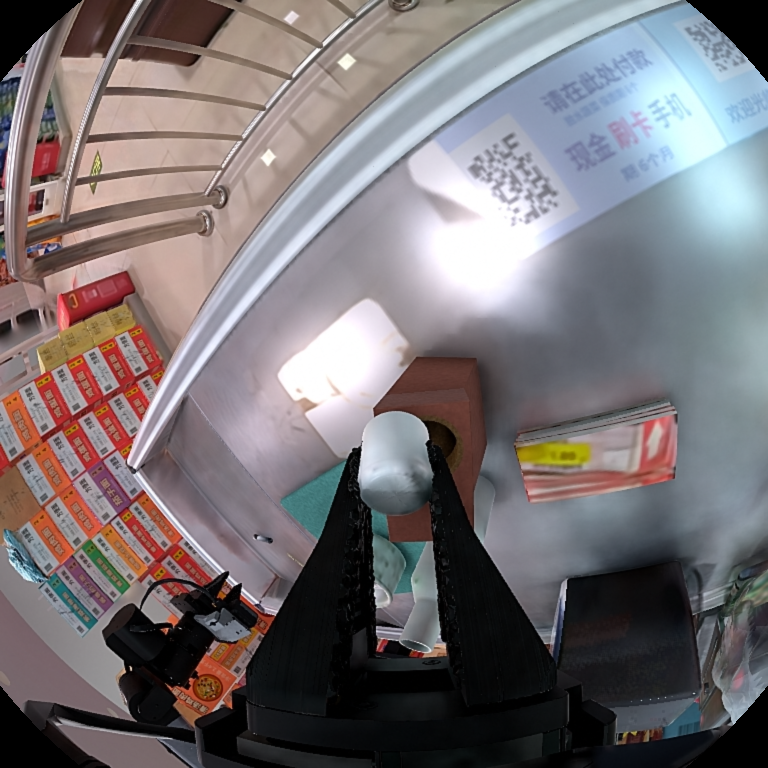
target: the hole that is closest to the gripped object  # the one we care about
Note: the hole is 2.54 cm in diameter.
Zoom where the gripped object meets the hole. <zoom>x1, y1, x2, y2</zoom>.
<zoom>310, 360, 500, 550</zoom>
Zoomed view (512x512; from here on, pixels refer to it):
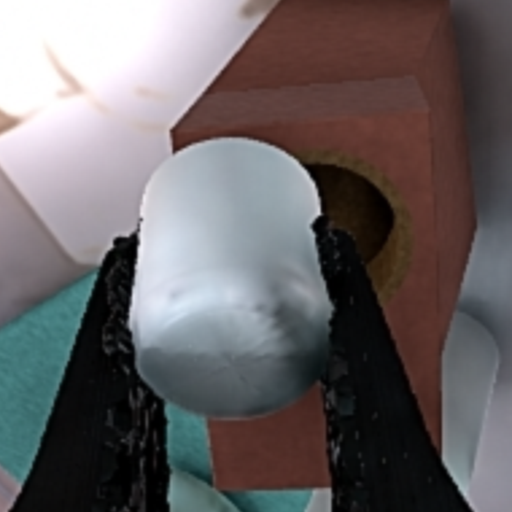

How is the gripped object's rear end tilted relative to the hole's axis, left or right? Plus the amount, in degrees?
11° right

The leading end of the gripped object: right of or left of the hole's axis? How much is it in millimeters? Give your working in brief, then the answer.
Leading end at (230,212), hole at (316,243)
Gap along the axis ≈ 18.3 mm
Pushed straight in, it lands at (245,175)
Its miss has a component of 84.6 px left
Scale that way ≈ 6.56 px/mm
Offset = 84.6 / 6.56 = 12.9 mm
Final answer: 12.9 mm left

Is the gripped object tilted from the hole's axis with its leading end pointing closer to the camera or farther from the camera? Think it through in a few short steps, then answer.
If it were straight, the gripped object would be seen about 19° from end-on
It's seen about 38° from end-on
Its rear end leans 38 - 19 = 19° farther from the camera, so its leading end points closer to the camera
Final answer: closer

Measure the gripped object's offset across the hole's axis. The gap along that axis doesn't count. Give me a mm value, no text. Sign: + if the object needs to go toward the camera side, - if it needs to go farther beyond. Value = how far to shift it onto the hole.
-8.0

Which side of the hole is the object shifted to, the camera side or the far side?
The camera side, 8.0 mm.

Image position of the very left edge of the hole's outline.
(235,224)

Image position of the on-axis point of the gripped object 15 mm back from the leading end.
(231,288)

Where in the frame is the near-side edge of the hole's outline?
(336,165)

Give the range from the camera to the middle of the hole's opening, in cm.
14.0 cm

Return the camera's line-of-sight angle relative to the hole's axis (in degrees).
20

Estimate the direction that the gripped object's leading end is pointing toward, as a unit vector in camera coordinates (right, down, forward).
[0.03, -0.47, 0.88]

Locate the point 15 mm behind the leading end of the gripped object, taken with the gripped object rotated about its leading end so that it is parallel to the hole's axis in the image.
(214,251)

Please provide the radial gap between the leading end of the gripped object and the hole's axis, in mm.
15.2
